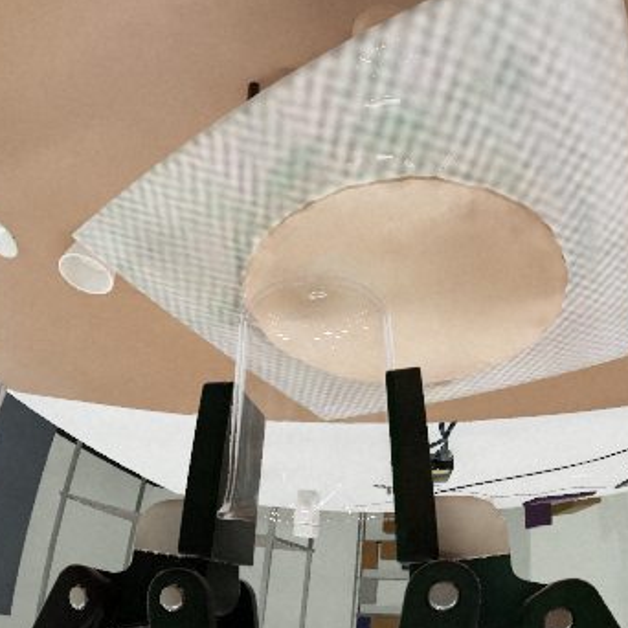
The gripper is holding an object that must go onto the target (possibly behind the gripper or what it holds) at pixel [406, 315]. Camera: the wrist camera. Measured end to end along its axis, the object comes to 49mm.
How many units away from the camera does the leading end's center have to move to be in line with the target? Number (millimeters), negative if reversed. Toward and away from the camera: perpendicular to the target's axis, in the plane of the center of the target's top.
+9.3
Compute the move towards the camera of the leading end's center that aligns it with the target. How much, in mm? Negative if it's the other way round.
-9.3
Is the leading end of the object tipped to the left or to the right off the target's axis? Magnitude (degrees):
5° left
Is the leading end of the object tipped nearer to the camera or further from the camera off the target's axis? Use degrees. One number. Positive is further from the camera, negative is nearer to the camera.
-7
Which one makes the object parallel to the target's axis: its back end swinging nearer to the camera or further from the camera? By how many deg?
7° nearer
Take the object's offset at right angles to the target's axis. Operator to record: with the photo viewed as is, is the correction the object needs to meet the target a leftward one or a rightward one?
Rightward
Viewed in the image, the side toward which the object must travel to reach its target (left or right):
Right
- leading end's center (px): x=315, y=303
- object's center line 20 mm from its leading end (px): x=315, y=384
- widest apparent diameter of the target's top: 324 px
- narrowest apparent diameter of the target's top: 201 px
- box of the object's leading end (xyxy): [251, 267, 379, 331]
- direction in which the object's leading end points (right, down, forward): [-0.01, -0.84, 0.54]
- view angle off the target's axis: 55°
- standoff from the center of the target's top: 4.2 mm
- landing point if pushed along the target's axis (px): x=317, y=289
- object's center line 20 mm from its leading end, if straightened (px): x=305, y=380
